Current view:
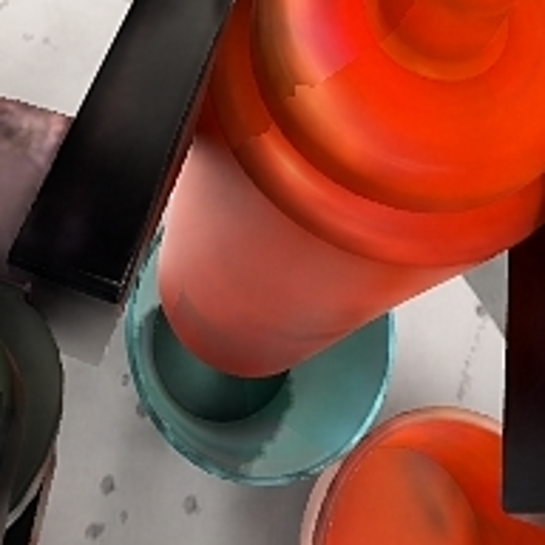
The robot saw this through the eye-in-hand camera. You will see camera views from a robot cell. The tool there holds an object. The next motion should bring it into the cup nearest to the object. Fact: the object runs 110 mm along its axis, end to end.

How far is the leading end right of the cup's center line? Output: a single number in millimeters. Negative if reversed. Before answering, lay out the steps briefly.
Leading end at (251, 267), cup at (264, 319)
Gap along the axis ≈ 2.2 mm
Pushed straight in, it lands at (249, 269)
Its miss has a component of 14.3 px left
Scale that way ≈ 5.45 px/mm
Offset = 14.3 / 5.45 = 2.6 mm
Answer: -2.6
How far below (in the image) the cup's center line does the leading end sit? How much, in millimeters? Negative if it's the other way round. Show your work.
Leading end at (251, 267), cup at (264, 319)
Gap along the axis ≈ 2.2 mm
Pushed straight in, it lands at (249, 269)
Its miss has a component of 49.6 px up in the image
Scale that way ≈ 6.14 px/mm
Offset = 49.6 / 6.14 = 8.1 mm
Answer: -8.1
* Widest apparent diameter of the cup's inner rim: 289 px
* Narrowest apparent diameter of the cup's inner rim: 254 px
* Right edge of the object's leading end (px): (342, 269)
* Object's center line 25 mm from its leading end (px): (277, 244)
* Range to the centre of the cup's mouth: 14.5 cm
